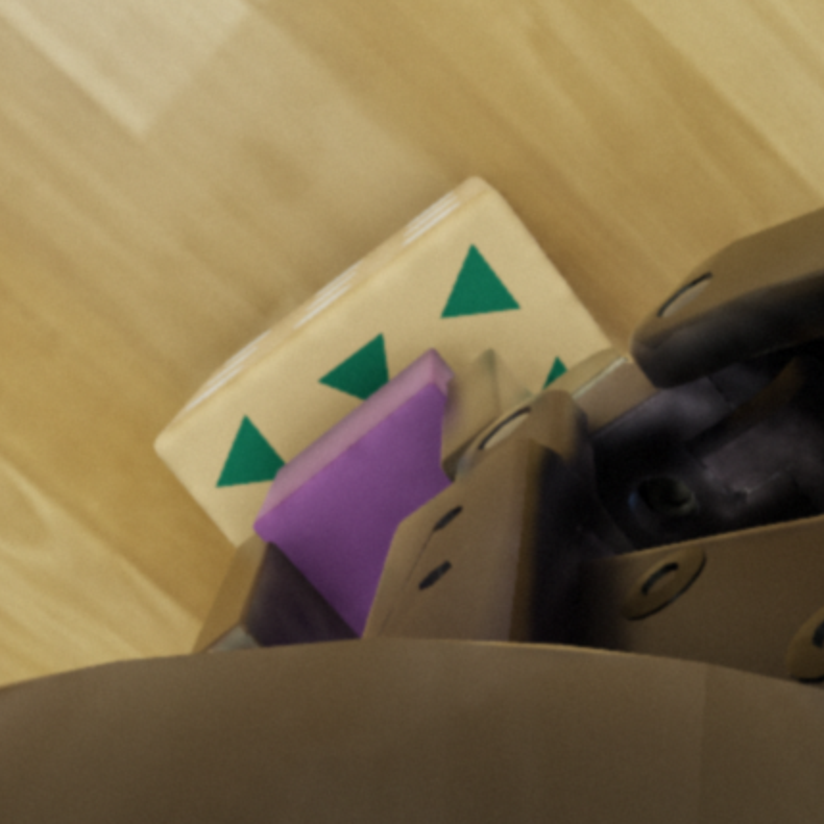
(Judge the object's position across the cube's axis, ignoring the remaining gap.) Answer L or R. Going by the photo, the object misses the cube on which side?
L
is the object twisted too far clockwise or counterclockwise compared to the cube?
counterclockwise
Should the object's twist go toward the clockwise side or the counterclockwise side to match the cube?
clockwise
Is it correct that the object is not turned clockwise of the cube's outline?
Yes
